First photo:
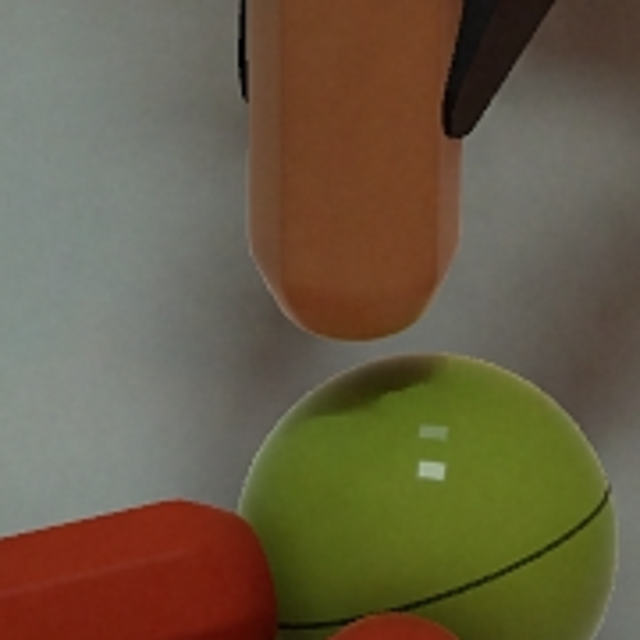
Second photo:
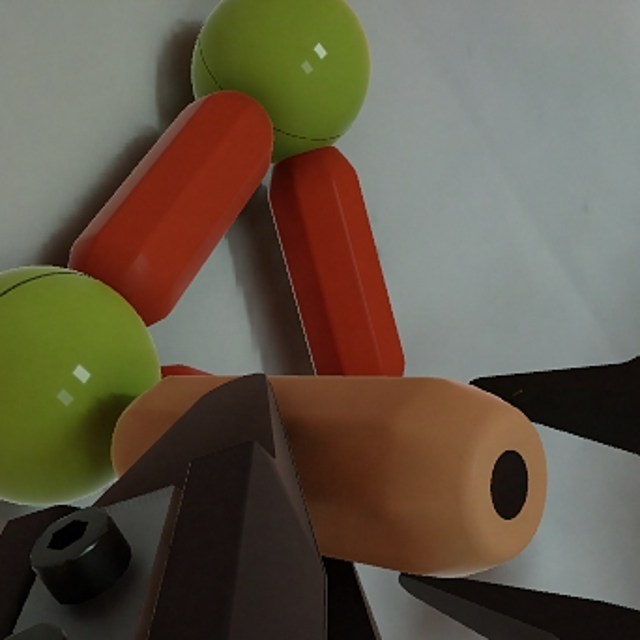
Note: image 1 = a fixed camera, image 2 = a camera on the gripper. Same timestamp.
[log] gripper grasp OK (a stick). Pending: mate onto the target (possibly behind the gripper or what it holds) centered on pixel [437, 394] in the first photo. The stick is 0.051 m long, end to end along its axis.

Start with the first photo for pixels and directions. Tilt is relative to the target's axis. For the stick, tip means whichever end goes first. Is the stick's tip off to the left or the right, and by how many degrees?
The right, 3°

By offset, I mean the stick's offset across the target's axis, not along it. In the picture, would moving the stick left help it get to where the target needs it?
No

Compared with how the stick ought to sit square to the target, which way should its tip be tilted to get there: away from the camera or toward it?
Away from the camera

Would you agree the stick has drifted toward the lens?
No

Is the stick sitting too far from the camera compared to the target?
Yes

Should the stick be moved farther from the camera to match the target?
No
